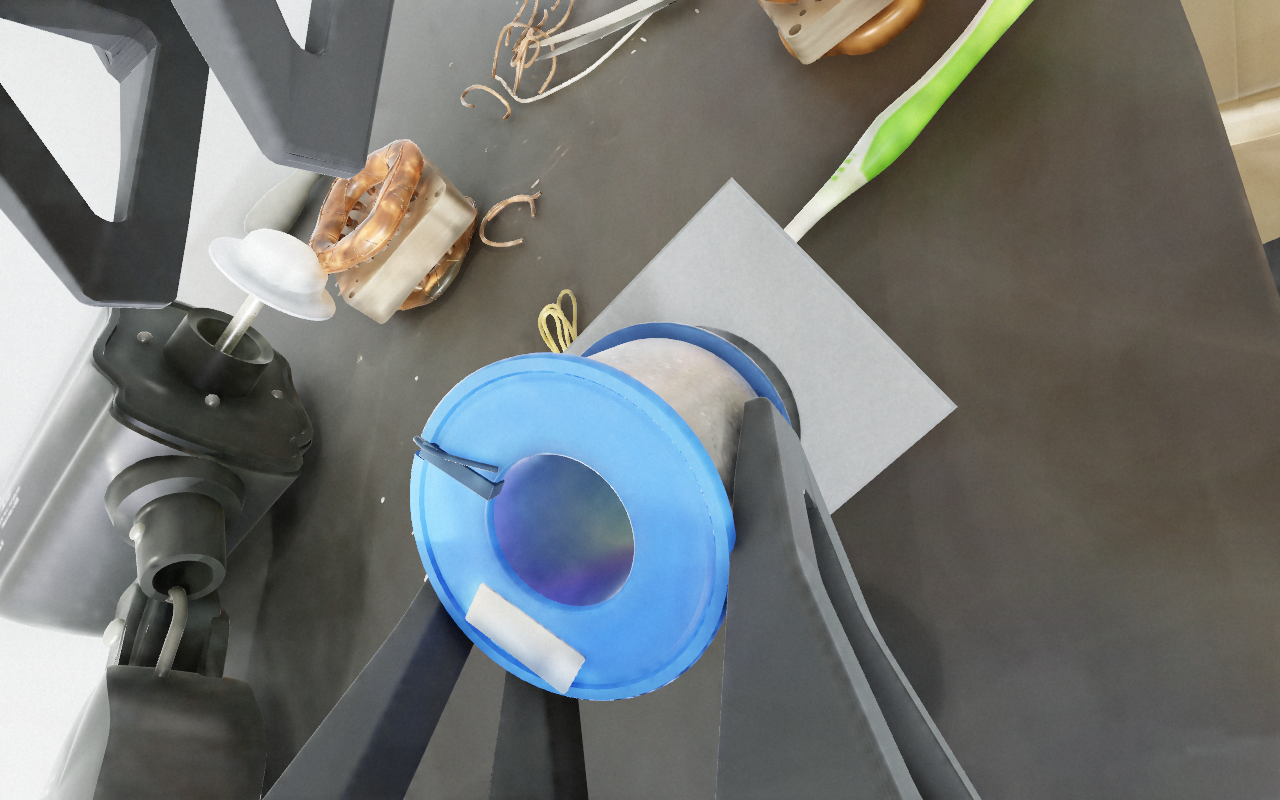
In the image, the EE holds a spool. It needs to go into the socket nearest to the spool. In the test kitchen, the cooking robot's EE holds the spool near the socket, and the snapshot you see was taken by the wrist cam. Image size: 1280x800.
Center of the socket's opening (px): (692, 432)
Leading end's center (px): (668, 450)
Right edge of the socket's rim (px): (800, 436)
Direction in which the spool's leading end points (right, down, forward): [0.39, -0.22, 0.89]
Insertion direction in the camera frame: [0.25, -0.10, 0.96]
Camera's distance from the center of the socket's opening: 18.0 cm
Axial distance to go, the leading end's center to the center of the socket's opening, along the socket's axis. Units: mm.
Hard to tell from nearly end-on: about 22 to 41 mm. A look from the side would help.
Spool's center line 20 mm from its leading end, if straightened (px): (640, 470)
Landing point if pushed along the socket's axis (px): (704, 423)
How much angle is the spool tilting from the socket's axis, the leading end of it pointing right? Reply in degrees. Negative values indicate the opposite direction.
8.8
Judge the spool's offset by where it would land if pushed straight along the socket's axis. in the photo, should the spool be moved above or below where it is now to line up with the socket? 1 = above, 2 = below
2
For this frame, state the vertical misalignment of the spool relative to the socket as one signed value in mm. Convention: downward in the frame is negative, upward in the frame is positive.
+2 mm
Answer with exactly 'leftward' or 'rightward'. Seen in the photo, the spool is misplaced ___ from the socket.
rightward
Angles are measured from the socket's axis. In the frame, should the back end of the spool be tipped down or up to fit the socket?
up
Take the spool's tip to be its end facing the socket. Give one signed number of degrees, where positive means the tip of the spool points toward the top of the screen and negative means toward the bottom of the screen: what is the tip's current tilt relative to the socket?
7.2
